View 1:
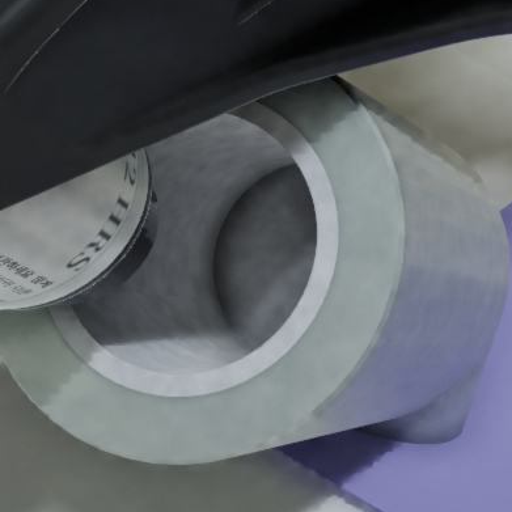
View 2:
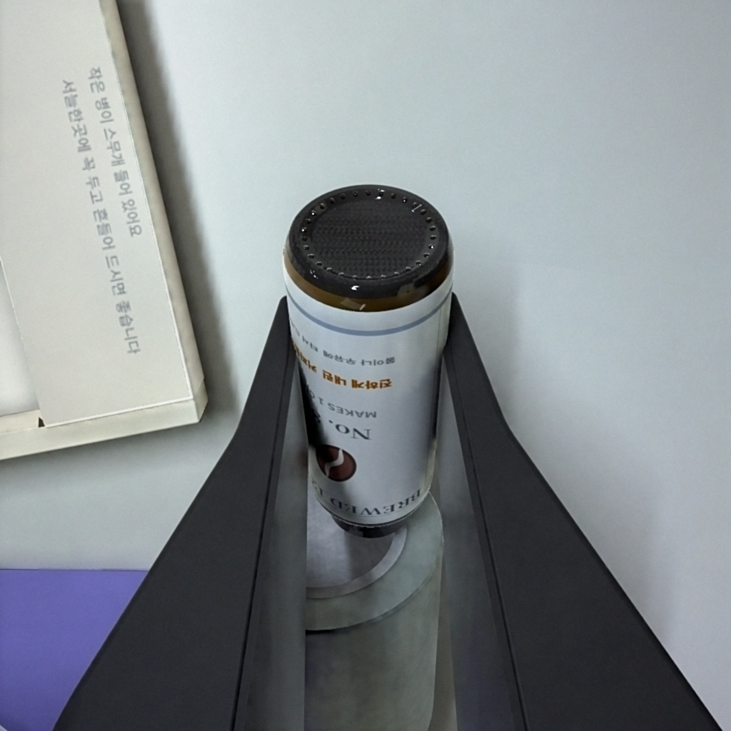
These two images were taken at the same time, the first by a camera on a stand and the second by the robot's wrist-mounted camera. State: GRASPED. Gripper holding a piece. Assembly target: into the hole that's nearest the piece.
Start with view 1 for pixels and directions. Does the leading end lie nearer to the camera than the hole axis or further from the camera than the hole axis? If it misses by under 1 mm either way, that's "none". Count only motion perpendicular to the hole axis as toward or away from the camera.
Further

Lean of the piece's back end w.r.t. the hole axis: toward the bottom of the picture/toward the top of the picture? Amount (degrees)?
Up, 13°

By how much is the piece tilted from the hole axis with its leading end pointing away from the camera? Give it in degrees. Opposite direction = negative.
+4

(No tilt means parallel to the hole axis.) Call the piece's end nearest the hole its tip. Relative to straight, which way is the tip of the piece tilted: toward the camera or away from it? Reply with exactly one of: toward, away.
away
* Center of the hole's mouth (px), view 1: (187, 240)
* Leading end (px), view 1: (76, 225)
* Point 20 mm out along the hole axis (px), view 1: (88, 223)
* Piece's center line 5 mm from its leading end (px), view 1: (55, 211)
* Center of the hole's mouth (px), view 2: (321, 526)
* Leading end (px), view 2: (370, 498)
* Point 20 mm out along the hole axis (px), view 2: (315, 454)
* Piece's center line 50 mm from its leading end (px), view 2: (369, 332)
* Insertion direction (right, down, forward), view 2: [0.02, 0.80, 0.61]
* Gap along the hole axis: 3.8 mm
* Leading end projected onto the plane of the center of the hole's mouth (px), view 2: (371, 511)
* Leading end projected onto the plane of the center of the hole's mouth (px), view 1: (95, 228)

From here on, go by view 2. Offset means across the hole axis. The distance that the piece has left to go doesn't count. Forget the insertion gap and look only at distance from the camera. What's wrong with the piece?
Too far from the camera.

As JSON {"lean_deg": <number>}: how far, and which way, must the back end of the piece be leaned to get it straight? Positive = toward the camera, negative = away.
{"lean_deg": -13}

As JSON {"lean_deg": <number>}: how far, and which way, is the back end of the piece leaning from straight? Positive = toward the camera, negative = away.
{"lean_deg": 13}
